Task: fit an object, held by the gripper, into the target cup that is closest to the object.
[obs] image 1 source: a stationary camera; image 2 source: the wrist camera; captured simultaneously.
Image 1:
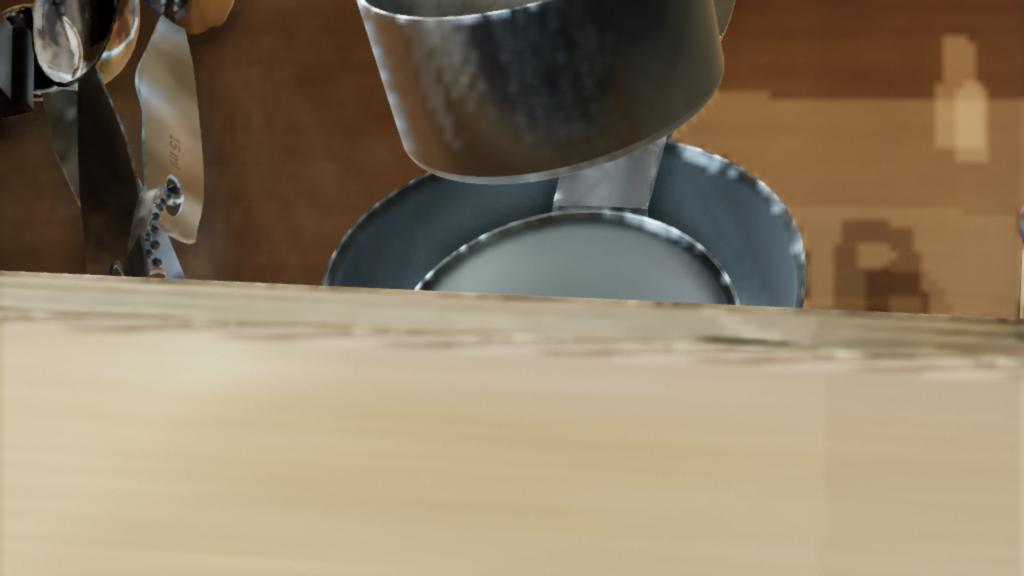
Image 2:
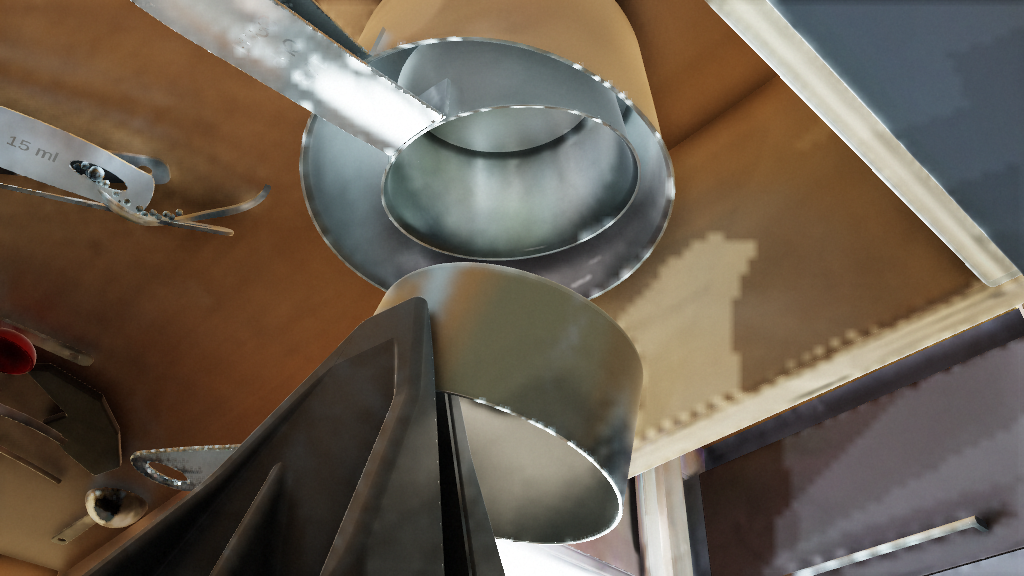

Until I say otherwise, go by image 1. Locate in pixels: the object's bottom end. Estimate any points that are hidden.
(562, 110)
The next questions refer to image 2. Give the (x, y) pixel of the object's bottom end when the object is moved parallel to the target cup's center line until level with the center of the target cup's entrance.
(514, 203)
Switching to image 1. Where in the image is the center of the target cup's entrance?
(569, 282)
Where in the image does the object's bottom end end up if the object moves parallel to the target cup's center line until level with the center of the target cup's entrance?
(579, 304)
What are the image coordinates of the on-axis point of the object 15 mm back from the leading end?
(541, 26)
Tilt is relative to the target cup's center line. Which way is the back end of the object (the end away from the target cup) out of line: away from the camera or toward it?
Away from the camera
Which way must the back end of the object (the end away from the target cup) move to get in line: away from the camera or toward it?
Toward it
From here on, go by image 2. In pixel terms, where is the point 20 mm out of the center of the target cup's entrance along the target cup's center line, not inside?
(484, 262)
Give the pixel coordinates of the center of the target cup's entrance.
(488, 196)
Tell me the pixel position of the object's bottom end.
(510, 344)
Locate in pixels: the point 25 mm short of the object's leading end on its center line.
(475, 453)
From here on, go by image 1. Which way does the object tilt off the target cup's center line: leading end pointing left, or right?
right
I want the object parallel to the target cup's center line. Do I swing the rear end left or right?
right
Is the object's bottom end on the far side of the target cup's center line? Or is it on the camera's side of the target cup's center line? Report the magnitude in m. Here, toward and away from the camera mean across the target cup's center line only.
camera's side, 0.0061 m
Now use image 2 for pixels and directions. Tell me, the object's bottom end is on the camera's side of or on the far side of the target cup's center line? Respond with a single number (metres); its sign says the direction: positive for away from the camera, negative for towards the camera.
0.0018
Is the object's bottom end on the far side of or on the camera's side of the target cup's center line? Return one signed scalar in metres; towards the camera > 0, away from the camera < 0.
-0.0018
